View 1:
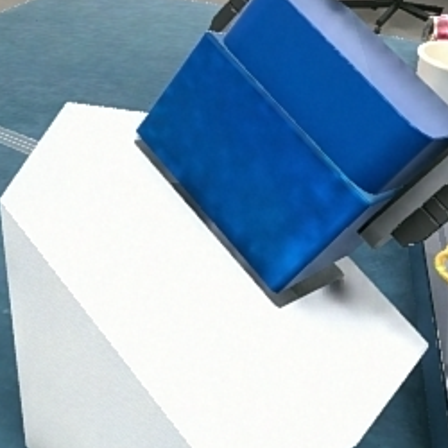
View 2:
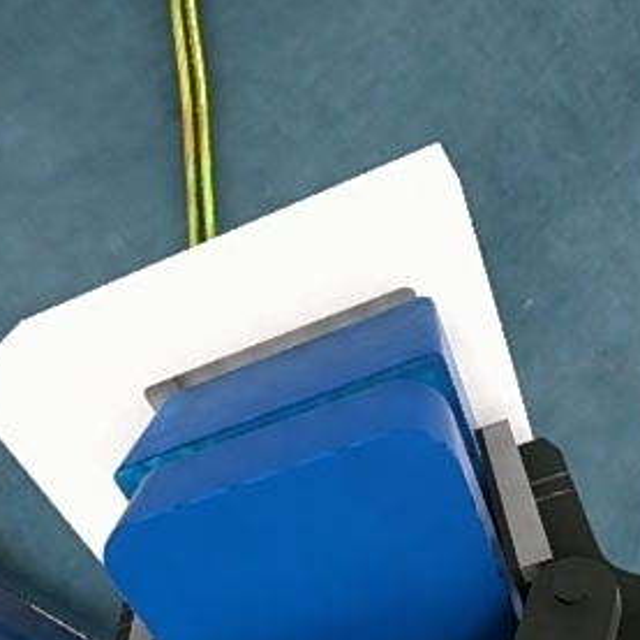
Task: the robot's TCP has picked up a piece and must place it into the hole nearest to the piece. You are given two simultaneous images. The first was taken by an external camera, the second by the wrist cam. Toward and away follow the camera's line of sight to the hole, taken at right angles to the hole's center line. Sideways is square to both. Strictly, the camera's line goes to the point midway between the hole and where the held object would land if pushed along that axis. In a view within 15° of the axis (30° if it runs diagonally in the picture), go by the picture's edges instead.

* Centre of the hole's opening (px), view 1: (249, 214)
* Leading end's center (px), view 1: (253, 196)
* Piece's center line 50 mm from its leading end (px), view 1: (366, 71)
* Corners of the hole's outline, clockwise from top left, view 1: (131, 139), (228, 146), (346, 275), (278, 309)
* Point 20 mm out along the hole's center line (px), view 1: (292, 168)
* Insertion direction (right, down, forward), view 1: [-0.62, 0.66, 0.44]
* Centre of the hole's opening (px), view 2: (329, 457)
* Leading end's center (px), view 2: (347, 470)
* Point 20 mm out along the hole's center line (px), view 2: (327, 508)
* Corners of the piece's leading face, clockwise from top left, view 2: (161, 397), (431, 292), (516, 536), (283, 607)
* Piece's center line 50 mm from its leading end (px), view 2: (331, 609)
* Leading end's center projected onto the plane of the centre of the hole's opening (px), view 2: (347, 460)
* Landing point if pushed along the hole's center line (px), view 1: (244, 205)

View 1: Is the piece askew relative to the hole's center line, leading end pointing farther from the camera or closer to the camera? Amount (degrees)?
Farther, 5.8°

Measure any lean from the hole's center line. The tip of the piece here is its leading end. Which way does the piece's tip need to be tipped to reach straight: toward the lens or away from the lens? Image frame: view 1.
Toward the lens, by 5.8°.

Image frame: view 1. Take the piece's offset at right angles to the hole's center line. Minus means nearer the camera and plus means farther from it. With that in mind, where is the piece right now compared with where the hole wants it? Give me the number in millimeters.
+3.3 mm

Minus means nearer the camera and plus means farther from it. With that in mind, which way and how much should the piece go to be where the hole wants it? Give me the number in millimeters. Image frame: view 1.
-3.3 mm

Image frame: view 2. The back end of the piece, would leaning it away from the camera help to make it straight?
Yes
